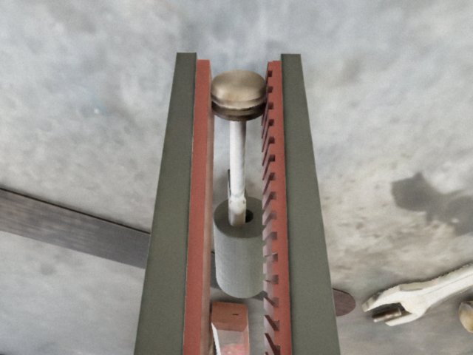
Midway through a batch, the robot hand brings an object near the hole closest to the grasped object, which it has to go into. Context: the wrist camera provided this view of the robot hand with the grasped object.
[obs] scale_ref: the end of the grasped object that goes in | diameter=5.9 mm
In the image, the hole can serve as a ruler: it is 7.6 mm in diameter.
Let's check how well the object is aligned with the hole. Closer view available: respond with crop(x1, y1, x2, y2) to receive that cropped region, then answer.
crop(170, 150, 290, 270)
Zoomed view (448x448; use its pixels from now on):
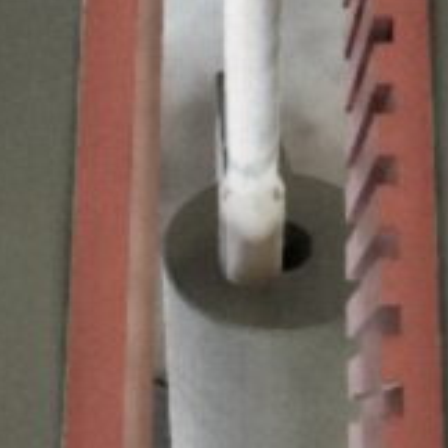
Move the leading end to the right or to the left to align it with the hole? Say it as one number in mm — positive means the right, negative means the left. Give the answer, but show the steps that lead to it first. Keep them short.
Leading end at (251, 263), hole at (276, 245)
Gap along the axis ≈ 1.6 mm
Pushed straight in, it lands at (251, 275)
Its miss has a component of 24.8 px to the left
Scale that way ≈ 9.97 px/mm
Offset = 24.8 / 9.97 = 2.5 mm
Answer: 2.5
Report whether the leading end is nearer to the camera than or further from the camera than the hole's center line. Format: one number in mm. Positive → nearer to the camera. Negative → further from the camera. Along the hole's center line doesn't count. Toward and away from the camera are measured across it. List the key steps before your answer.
Leading end at (251, 263), hole at (276, 245)
Gap along the axis ≈ 1.6 mm
Pushed straight in, it lands at (251, 275)
Its miss has a component of 30.5 px nearer to the camera
Scale that way ≈ 7.05 px/mm
Offset = 30.5 / 7.05 = 4.3 mm
Answer: 4.3
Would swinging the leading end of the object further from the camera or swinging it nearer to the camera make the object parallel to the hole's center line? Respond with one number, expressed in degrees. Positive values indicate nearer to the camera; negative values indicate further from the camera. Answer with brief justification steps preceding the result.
If it were straight, the object would be seen about 45° from end-on
It's seen about 38° from end-on
Its tail end leans 45 - 38 = 7° nearer to the camera, so its leading end points further from the camera
Answer: 7
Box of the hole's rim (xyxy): [238, 219, 314, 271]
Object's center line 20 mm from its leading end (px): (252, 119)
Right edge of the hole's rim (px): (314, 246)
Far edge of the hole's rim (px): (276, 219)
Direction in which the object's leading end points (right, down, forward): [0.00, 0.72, 0.70]
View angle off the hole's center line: 46 degrees
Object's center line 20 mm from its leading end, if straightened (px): (252, 100)
